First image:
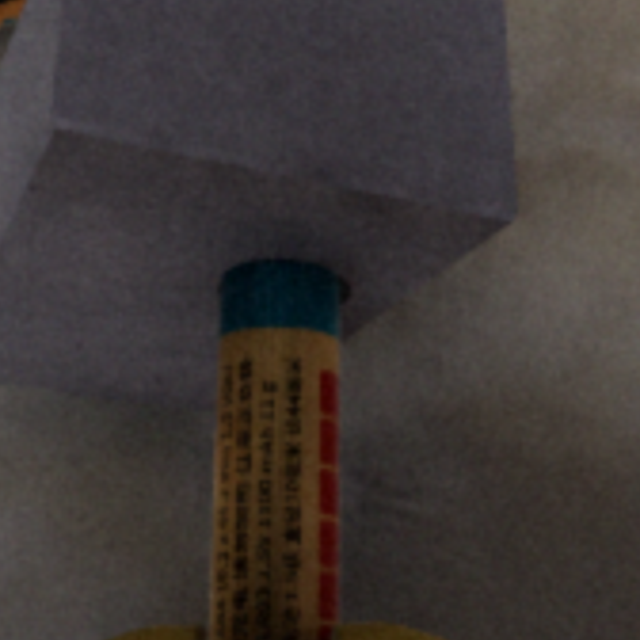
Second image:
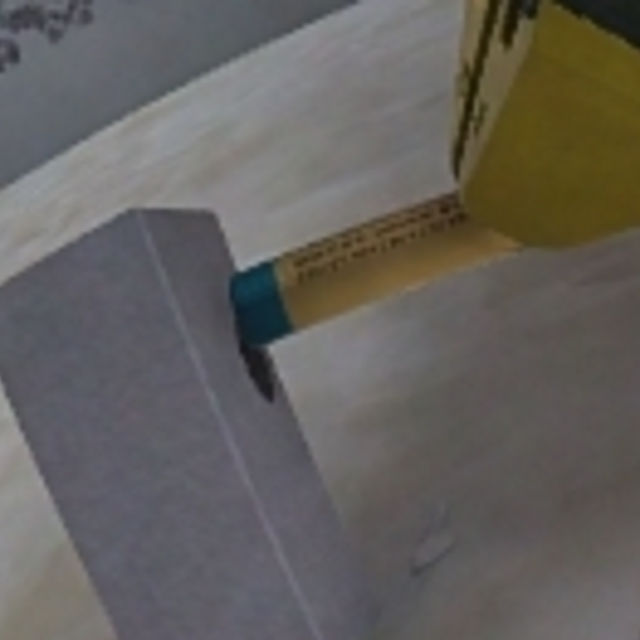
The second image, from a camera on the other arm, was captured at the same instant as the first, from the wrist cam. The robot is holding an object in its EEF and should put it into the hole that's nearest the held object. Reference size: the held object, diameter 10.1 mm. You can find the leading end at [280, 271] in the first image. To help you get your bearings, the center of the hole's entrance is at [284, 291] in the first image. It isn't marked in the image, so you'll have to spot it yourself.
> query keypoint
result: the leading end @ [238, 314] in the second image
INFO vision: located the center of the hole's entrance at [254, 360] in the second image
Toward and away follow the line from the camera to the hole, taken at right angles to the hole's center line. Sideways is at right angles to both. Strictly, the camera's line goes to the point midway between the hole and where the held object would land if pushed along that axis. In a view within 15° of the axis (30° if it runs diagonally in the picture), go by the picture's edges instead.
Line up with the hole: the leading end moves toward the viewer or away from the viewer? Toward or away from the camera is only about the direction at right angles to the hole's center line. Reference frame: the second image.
Away
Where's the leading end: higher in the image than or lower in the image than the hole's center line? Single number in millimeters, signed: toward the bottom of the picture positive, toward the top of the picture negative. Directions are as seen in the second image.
-6
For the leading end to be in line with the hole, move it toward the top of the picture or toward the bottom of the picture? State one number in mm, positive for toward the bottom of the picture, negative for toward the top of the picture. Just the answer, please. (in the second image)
6
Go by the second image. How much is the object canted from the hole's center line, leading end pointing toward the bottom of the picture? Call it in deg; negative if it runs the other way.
-4
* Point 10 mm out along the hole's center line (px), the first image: [282, 398]
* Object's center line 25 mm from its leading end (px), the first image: [275, 574]
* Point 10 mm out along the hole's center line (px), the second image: [328, 323]
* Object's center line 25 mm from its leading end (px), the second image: [435, 238]
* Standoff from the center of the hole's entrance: 1 mm
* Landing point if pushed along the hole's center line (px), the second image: [232, 317]
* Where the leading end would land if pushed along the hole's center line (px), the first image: [280, 262]
